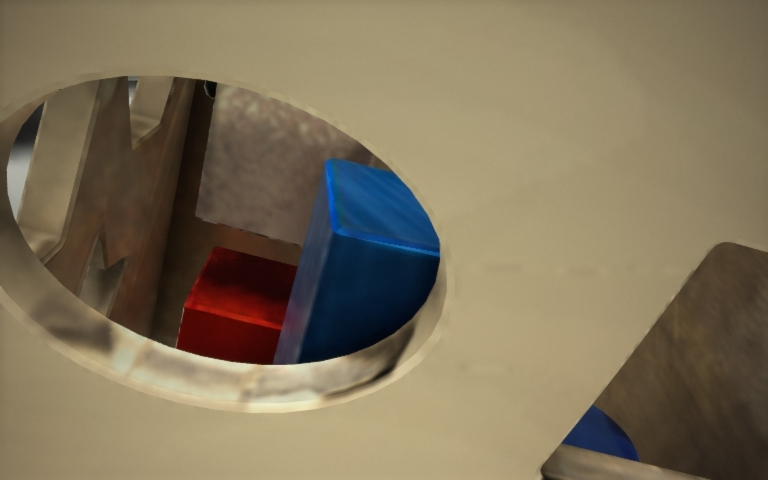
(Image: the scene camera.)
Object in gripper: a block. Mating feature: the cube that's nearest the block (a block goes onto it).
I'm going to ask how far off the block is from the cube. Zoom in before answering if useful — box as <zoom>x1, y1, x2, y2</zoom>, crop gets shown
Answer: <zoom>40, 70, 410, 440</zoom>
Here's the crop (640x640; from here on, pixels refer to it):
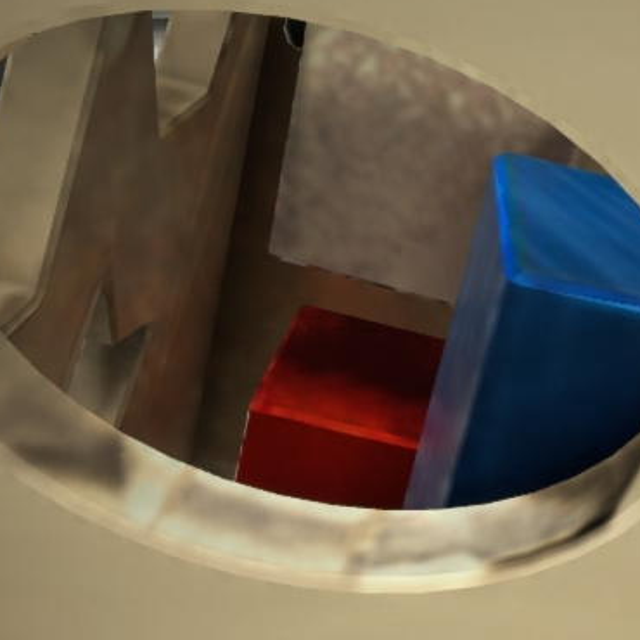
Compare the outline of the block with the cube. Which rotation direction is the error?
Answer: Clockwise
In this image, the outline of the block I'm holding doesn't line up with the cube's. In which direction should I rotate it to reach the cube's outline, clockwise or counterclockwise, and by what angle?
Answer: Counterclockwise, 6.8°.
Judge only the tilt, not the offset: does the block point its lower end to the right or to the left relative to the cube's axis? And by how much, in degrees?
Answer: 1.5° right
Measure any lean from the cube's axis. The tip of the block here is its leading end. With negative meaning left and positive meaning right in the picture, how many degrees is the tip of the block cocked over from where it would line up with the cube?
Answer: 1.5°
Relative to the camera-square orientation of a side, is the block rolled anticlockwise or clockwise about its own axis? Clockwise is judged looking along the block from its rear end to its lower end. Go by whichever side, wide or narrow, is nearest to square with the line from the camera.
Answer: clockwise
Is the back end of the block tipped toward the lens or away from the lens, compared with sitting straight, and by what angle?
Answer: Away from the lens, 3.3°
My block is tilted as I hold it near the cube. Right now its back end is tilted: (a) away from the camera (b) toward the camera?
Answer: a
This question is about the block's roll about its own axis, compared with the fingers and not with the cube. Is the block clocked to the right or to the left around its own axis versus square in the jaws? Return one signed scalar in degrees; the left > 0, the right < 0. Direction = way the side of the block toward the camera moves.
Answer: 7.6
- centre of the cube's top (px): (392, 376)
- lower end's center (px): (425, 255)
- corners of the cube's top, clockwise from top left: (300, 300), (510, 353), (499, 464), (246, 404)
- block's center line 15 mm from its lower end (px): (452, 134)
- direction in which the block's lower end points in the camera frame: [-0.25, 0.91, 0.32]
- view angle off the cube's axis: 61.8°
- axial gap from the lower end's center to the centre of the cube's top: 17 mm
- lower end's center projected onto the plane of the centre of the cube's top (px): (394, 376)
